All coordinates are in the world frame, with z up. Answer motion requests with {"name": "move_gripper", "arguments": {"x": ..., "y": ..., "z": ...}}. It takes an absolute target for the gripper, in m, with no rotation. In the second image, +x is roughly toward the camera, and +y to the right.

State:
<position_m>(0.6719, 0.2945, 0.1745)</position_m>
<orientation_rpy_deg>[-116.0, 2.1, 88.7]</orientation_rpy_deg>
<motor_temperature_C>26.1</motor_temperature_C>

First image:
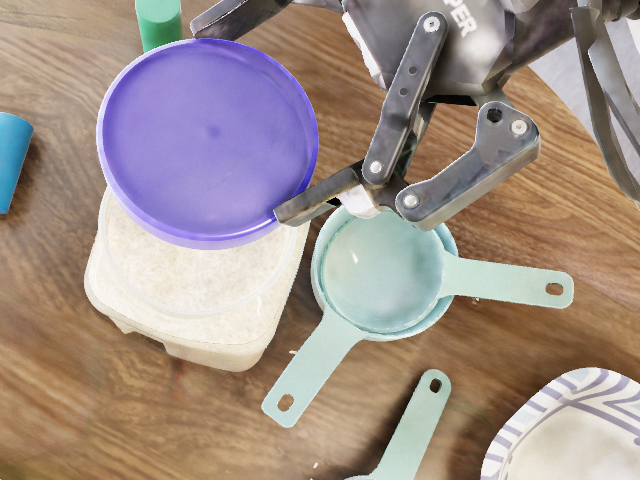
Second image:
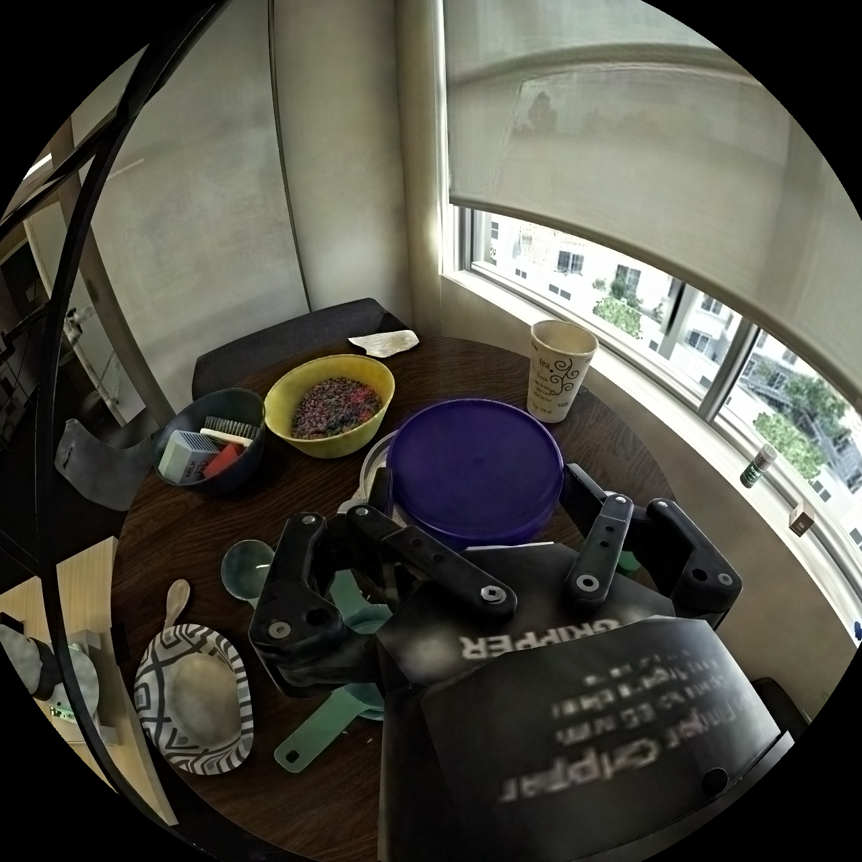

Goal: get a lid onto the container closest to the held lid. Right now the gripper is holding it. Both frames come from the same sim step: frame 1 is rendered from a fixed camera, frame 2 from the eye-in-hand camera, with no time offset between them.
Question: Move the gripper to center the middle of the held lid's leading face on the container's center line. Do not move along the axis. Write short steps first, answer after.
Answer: Now at (0.6719, 0.2945, 0.1745)
Move by (-0.0153, -0.0239, 0.0000)
x: 0.6719 - 0.0153 = 0.6566
y: 0.2945 - 0.0239 = 0.2706
z: 0.1745 + 0.0000 = 0.1745
Answer: {"name": "move_gripper", "arguments": {"x": 0.6566, "y": 0.2706, "z": 0.1745}}
